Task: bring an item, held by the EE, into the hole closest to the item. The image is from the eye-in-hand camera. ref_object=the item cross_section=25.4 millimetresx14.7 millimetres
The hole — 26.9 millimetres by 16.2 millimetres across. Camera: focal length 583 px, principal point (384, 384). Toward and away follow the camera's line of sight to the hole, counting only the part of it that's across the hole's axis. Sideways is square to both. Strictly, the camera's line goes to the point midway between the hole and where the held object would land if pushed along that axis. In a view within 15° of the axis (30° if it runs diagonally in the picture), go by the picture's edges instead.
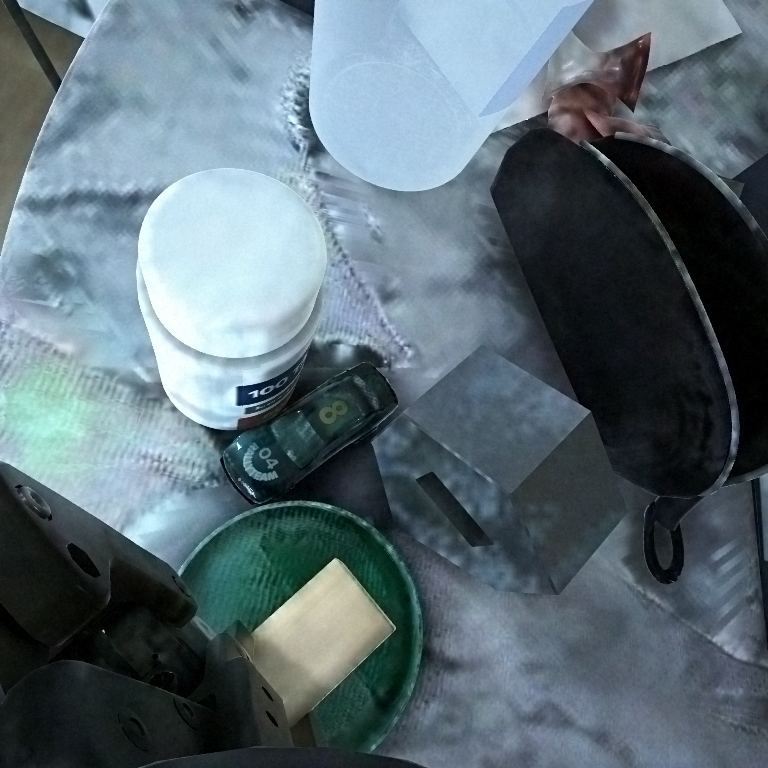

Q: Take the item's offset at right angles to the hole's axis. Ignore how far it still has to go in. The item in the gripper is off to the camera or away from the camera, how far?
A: Away from the camera, 10.5 mm.

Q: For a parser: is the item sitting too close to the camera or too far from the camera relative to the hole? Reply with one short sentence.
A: It is too far from the camera.

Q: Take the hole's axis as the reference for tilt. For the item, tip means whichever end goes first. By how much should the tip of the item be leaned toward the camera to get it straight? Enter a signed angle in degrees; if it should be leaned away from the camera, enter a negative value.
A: -11°

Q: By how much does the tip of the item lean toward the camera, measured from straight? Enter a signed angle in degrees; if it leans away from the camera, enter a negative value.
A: 11°
